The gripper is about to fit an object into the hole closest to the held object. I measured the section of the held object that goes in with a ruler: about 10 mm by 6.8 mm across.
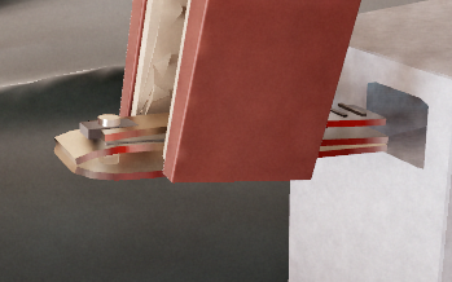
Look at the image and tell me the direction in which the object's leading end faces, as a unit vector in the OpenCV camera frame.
[0.96, -0.07, 0.27]

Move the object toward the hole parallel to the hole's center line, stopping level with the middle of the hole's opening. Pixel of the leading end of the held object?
(394, 122)

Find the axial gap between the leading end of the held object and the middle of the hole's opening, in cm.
0.5 cm

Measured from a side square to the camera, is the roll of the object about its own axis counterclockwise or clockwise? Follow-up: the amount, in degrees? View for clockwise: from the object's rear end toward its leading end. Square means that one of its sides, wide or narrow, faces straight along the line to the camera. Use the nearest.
Clockwise, 17 degrees

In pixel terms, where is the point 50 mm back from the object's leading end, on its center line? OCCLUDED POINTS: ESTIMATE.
(90, 145)

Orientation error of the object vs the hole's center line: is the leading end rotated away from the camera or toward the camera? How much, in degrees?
Toward, 1 degree

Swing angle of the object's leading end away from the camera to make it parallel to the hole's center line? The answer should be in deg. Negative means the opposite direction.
1

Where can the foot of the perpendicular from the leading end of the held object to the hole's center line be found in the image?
(372, 128)

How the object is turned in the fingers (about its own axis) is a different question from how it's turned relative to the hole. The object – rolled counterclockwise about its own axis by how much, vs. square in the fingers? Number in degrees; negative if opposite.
6

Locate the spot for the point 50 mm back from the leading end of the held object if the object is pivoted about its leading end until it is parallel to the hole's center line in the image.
(100, 192)

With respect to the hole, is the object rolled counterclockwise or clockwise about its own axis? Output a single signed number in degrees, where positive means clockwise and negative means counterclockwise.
-2

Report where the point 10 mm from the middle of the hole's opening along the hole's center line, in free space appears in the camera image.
(345, 135)

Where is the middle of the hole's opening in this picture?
(394, 123)

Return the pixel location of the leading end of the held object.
(372, 127)
